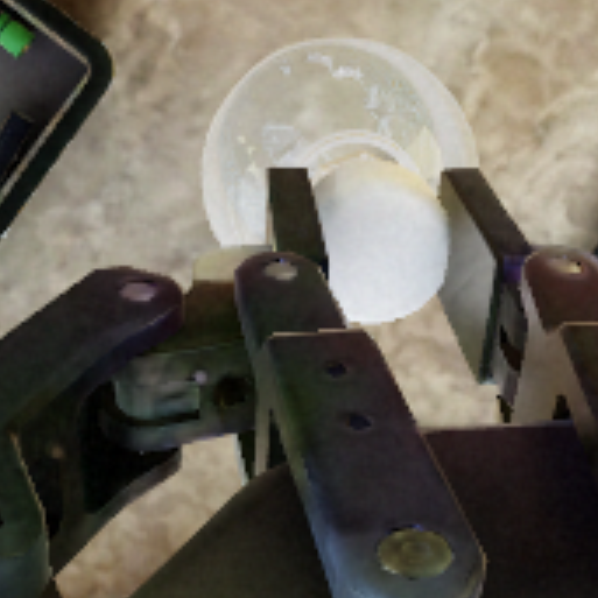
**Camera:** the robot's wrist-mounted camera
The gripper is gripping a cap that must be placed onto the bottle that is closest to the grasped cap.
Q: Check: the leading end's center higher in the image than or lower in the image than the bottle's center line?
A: lower
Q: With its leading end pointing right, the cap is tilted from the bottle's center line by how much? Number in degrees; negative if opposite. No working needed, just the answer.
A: -4
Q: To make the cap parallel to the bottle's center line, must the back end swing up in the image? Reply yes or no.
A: yes
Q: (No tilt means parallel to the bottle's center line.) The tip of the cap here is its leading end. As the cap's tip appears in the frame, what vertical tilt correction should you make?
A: Tip tilted down
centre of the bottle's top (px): (361, 213)
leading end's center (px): (368, 232)
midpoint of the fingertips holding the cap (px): (368, 219)
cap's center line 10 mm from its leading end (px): (378, 254)
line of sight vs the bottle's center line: 11°
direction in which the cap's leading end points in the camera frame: [-0.02, -0.26, 0.97]
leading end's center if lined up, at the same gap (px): (364, 219)
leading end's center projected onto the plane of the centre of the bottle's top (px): (365, 226)
